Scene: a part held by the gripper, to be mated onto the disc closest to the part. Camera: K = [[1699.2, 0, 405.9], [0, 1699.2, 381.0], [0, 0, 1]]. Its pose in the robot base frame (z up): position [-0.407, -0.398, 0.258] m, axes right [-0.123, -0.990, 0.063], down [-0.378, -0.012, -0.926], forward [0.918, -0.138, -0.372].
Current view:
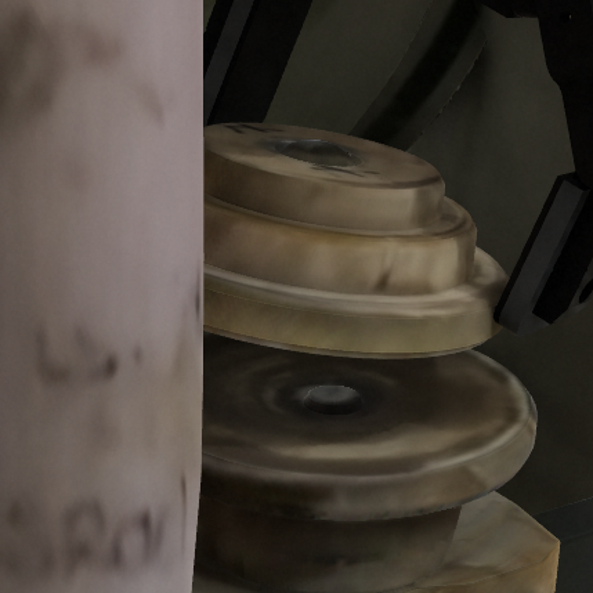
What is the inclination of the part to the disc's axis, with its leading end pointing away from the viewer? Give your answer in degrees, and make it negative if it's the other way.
-2.7

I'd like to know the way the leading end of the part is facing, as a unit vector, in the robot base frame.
[-0.04, 0.12, -0.99]

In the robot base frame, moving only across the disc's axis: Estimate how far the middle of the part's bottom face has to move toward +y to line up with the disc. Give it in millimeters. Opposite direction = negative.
-8.5

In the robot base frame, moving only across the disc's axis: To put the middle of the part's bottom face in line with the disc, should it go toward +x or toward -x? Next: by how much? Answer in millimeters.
-x, 7.8 mm

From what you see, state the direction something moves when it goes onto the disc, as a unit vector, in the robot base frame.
[0.00, 0.00, -1.00]

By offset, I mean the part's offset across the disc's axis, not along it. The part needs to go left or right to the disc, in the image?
Right

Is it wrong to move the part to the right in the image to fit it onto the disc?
No

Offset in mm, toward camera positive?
-7.0 mm

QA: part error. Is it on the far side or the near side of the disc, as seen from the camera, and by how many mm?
Far side, 7.0 mm

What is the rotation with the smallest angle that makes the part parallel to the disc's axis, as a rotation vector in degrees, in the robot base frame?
[-7, -2, 0]

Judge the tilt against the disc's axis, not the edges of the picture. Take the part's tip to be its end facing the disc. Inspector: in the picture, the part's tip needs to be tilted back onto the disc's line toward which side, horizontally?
Right

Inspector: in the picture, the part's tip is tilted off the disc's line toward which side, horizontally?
Left
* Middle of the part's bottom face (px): (299, 288)
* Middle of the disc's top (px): (334, 390)
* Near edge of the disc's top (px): (332, 476)
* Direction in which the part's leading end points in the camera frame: [-0.17, 0.93, 0.32]
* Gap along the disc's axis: 22.3 mm
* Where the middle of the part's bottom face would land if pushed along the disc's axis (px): (295, 377)
